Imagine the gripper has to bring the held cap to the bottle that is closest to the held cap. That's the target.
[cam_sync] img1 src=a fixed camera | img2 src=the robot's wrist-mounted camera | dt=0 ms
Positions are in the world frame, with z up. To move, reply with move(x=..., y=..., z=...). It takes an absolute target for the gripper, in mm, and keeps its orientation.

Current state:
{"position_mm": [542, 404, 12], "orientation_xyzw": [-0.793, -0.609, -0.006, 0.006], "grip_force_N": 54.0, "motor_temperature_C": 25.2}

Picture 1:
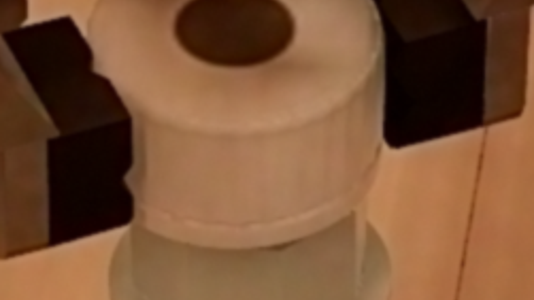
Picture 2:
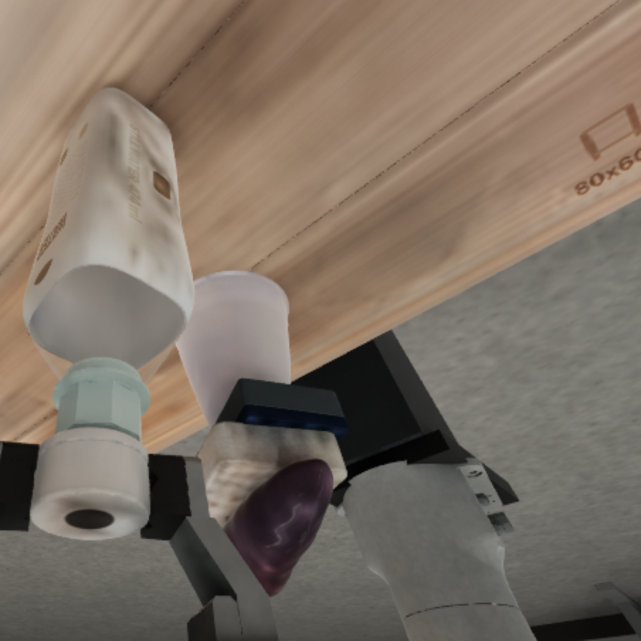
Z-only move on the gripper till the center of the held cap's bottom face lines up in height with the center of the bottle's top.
move(x=542, y=404, z=9)

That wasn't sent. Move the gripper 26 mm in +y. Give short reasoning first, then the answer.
Now at [542, 404, 12]
Move by [0, 26, 0]
x: 542 + 0 = 542
y: 404 + 26 = 430
z: 12 + 0 = 12
=> move(x=542, y=430, z=12)

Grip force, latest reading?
54.0 N
